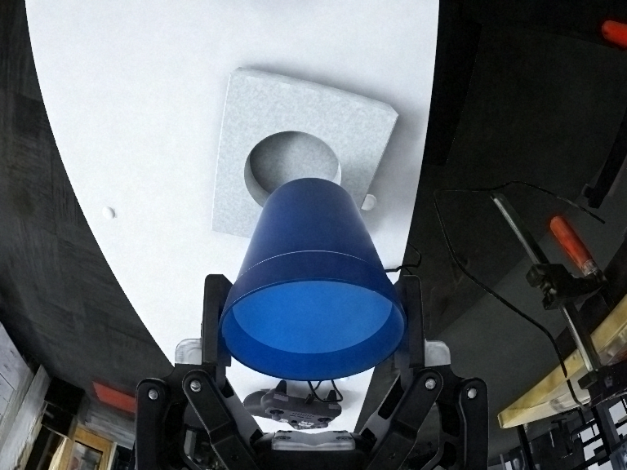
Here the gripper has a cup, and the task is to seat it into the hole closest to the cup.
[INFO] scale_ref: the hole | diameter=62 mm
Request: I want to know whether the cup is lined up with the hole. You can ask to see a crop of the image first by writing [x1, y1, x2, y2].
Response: [100, 90, 440, 430]
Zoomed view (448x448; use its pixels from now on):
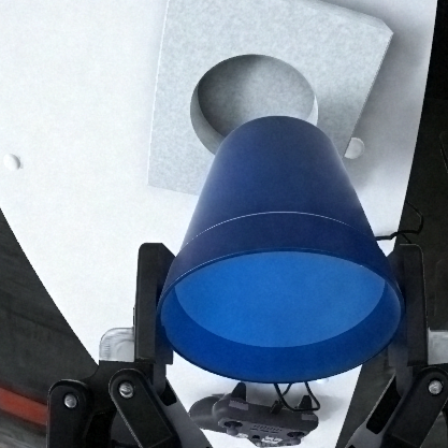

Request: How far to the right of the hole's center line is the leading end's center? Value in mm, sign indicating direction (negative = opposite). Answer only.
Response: +12.4

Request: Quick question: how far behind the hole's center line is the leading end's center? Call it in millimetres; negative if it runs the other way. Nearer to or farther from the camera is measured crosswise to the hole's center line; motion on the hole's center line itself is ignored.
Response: +14.1

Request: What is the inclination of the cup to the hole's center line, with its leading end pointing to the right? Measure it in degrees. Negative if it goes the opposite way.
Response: -1

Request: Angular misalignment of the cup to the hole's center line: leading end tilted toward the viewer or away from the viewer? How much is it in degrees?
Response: 1° toward

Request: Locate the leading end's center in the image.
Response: (277, 169)

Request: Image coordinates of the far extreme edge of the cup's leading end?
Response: (273, 215)

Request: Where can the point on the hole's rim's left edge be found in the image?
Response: (189, 112)

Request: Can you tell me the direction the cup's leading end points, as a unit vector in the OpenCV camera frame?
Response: [-0.02, -0.63, 0.78]

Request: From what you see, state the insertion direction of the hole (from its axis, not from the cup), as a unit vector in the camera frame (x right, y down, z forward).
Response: [0.00, -0.62, 0.79]

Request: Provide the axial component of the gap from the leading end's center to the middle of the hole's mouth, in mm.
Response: 24.1

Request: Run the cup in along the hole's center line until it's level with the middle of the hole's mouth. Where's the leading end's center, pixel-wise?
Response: (277, 141)

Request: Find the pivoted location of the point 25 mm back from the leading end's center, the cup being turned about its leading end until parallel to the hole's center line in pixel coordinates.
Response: (276, 204)

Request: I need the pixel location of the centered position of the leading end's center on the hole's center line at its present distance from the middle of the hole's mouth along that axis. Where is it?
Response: (250, 140)
